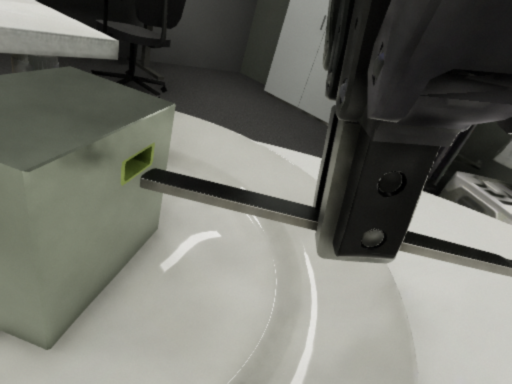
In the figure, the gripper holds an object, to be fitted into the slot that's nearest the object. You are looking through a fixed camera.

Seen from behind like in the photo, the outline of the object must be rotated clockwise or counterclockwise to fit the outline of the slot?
counterclockwise
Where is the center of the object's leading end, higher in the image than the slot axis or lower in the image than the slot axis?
lower
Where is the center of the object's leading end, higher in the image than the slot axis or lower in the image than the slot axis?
lower
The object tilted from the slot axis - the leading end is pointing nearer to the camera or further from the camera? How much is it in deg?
3.4° nearer
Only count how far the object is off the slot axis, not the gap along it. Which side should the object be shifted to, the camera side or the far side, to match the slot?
The far side, 9.3 mm.
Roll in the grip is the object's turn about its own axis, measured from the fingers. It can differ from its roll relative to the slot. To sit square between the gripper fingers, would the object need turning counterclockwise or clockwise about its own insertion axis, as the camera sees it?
Counterclockwise
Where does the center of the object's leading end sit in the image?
[145, 176]
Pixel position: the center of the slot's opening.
[138, 163]
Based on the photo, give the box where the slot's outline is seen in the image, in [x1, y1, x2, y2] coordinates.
[124, 145, 152, 182]
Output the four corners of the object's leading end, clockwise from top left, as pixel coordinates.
[138, 177], [153, 167], [152, 176], [137, 187]
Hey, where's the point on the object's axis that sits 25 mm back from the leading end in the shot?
[227, 197]
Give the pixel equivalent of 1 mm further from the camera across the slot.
1.4
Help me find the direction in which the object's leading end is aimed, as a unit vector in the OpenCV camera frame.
[-0.97, -0.24, -0.01]
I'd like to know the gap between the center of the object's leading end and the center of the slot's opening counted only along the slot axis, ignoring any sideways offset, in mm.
7.9
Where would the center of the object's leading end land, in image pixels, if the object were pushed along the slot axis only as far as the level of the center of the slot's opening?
[121, 167]
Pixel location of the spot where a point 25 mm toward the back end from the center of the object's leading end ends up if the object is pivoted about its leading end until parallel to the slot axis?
[223, 205]
